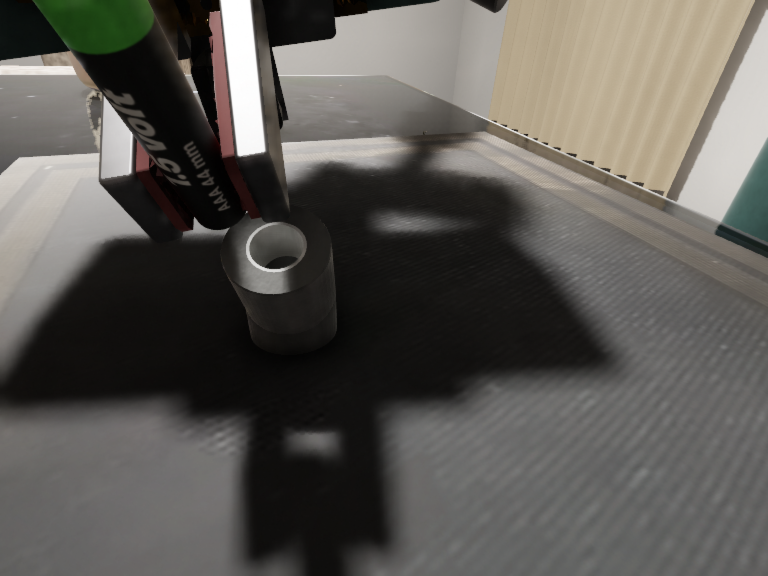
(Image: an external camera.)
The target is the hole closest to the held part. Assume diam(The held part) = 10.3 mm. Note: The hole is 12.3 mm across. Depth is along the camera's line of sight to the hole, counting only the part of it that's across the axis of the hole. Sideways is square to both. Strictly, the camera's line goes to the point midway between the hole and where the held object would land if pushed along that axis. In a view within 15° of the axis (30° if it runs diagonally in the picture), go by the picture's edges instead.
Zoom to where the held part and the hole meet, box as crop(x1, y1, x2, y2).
crop(30, 10, 370, 350)
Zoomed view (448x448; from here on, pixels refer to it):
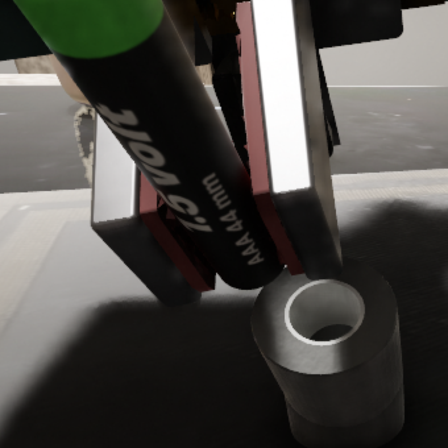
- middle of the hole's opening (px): (324,311)
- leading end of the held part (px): (253,262)
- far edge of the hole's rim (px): (314,284)
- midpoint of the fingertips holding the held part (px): (232,250)

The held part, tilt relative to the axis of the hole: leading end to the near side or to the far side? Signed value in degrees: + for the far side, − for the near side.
4

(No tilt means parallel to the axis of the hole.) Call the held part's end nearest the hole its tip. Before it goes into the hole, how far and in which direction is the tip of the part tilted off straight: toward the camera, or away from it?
4° away from the camera

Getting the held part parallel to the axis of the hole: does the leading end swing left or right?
left

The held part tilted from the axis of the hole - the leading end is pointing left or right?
right
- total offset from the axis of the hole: 8 mm
